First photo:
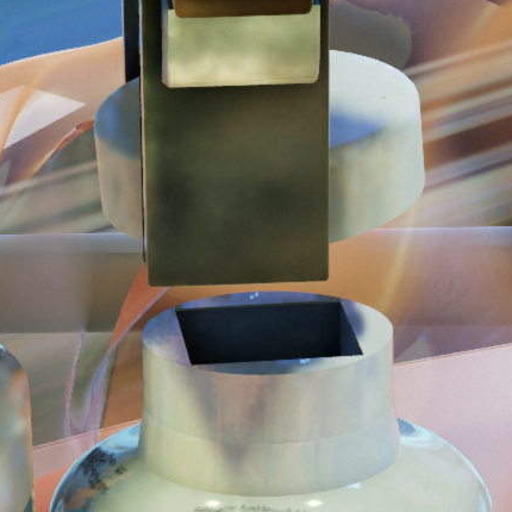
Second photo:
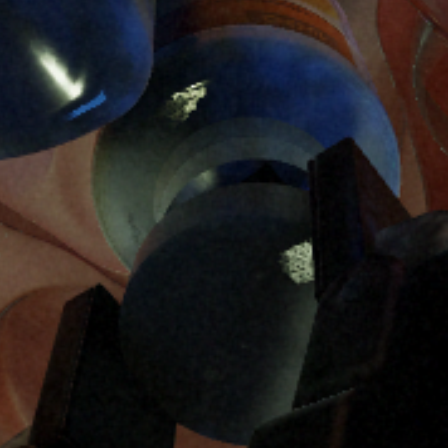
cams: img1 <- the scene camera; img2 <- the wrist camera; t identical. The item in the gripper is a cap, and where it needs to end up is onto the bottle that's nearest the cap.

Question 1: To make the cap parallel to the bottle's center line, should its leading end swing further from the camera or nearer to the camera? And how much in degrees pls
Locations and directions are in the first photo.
5° nearer
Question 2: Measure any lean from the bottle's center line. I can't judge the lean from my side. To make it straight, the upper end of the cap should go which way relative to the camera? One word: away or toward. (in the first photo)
away
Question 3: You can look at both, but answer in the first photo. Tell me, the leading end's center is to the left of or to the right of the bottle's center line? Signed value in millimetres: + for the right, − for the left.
-0.2
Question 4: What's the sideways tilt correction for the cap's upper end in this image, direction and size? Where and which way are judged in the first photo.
Right, 4°
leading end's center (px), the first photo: x=263, y=189
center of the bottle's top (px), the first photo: x=267, y=331
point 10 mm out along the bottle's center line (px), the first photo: x=266, y=254
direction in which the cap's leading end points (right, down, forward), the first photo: [0.08, 0.91, 0.41]
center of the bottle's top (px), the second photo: x=254, y=244
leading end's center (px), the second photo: x=260, y=300
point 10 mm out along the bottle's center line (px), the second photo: x=258, y=274
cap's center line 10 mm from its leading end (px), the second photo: x=257, y=335
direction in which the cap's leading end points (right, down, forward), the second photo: [0.05, -0.21, 0.98]
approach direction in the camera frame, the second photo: [-0.06, -0.22, 0.97]
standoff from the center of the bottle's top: 18.4 mm
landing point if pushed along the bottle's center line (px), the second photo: x=253, y=244
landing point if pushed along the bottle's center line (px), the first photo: x=265, y=331
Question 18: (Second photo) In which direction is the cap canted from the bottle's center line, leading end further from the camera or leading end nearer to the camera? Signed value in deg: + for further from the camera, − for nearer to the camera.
1
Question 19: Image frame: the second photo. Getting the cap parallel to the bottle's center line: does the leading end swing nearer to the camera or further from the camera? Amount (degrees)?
1° nearer
